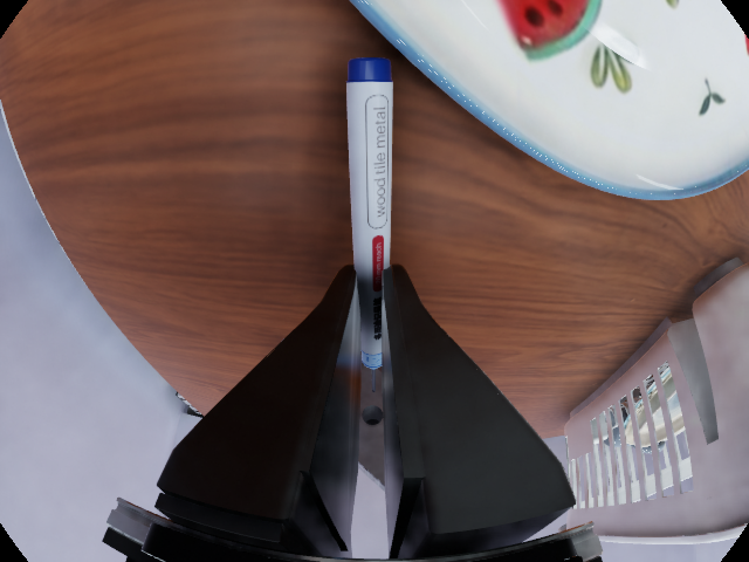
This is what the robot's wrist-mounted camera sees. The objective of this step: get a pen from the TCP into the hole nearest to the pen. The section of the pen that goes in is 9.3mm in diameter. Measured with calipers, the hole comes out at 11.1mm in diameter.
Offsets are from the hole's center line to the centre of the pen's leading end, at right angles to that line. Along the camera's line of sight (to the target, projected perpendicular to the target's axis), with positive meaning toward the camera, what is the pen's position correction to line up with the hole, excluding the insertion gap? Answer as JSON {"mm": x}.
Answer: {"mm": 4}
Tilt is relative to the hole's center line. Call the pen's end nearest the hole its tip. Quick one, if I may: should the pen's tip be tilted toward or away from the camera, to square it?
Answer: Away
